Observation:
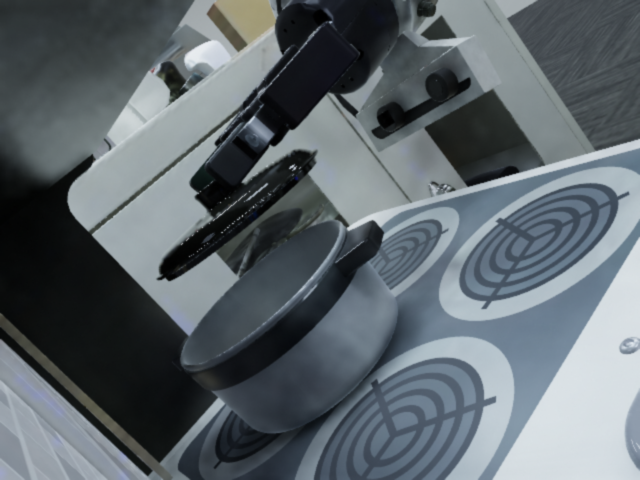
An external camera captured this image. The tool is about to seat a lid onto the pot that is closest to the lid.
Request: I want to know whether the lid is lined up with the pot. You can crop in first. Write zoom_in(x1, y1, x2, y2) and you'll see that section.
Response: zoom_in(100, 110, 430, 440)
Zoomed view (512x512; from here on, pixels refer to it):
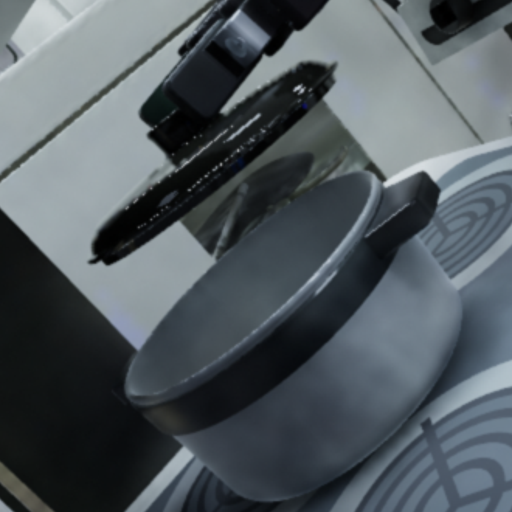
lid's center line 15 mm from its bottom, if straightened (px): (195, 140)
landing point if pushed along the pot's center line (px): (276, 232)
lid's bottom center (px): (221, 169)
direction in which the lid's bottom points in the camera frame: [0.61, 0.77, 0.18]

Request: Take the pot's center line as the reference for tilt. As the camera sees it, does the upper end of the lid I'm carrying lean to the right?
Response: Yes

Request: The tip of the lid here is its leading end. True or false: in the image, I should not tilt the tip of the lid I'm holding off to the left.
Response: True
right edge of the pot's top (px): (369, 169)
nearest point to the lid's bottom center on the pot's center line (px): (187, 210)
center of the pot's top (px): (247, 277)

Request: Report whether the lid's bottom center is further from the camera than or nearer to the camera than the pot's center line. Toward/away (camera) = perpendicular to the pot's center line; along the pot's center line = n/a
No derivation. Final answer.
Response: further

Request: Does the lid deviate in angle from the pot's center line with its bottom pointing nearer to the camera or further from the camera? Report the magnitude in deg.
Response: 3 degrees nearer

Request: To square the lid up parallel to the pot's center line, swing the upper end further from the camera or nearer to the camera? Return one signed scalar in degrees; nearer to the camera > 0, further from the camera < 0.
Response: +3
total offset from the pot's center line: 3.09 cm
